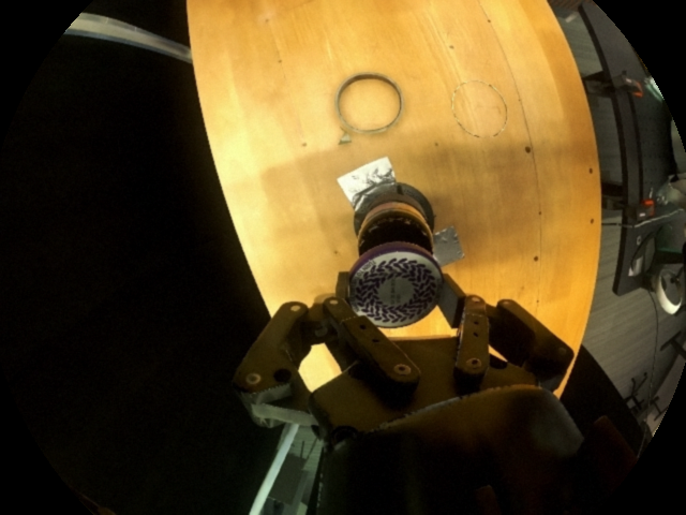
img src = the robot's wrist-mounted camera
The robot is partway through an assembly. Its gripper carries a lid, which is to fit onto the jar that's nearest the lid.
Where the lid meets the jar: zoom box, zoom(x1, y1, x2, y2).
zoom(310, 170, 470, 330)
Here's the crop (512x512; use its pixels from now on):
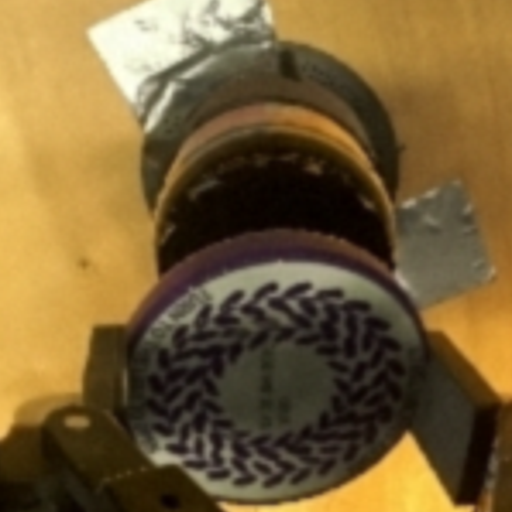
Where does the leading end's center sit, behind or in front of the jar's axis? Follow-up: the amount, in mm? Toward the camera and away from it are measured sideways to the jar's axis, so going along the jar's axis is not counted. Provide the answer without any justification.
Behind, 7 mm
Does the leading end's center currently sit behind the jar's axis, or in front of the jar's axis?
Behind
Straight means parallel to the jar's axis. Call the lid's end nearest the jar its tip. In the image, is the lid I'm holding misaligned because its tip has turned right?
No
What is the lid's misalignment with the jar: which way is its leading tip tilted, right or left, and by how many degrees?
Left, 7.5 degrees
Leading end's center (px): x=270, y=367
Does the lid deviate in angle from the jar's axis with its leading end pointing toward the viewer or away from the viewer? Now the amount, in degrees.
Toward, 9.4 degrees
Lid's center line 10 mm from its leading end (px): x=277, y=395
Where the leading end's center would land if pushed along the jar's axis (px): x=269, y=311
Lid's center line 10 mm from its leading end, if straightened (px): x=271, y=389
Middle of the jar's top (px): x=275, y=284
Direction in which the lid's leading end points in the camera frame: [0.03, -0.49, 0.87]
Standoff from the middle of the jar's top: 31 mm
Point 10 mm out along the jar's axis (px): x=276, y=299
